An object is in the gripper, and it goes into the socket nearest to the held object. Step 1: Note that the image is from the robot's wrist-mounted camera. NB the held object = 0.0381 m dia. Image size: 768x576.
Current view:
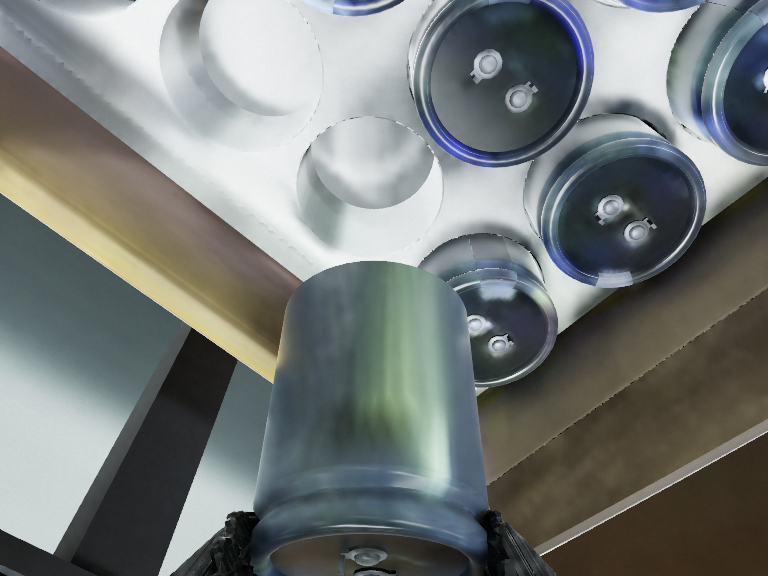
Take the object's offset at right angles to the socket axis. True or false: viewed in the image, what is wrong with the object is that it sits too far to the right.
True

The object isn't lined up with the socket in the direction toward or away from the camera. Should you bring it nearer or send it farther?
Nearer

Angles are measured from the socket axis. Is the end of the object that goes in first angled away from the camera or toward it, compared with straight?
toward

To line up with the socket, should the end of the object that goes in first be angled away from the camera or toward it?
away

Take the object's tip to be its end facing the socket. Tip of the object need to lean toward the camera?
No
